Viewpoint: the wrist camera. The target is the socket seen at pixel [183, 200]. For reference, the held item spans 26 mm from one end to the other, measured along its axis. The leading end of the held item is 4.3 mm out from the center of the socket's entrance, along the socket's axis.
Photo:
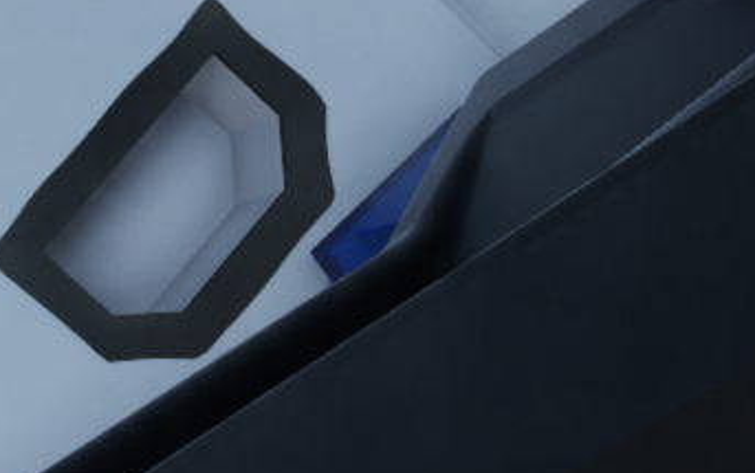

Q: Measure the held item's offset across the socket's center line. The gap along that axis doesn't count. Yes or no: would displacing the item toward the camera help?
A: Yes
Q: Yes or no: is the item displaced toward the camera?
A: No
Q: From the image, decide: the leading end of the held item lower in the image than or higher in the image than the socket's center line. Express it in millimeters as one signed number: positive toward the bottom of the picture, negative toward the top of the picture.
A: +6
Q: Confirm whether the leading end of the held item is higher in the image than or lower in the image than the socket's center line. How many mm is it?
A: 6 mm lower
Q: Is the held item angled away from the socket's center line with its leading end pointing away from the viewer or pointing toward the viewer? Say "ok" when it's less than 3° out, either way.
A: toward
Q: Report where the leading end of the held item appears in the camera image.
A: [420, 222]
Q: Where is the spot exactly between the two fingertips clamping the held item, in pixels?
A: [627, 112]
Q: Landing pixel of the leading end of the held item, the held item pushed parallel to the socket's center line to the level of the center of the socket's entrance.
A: [396, 228]
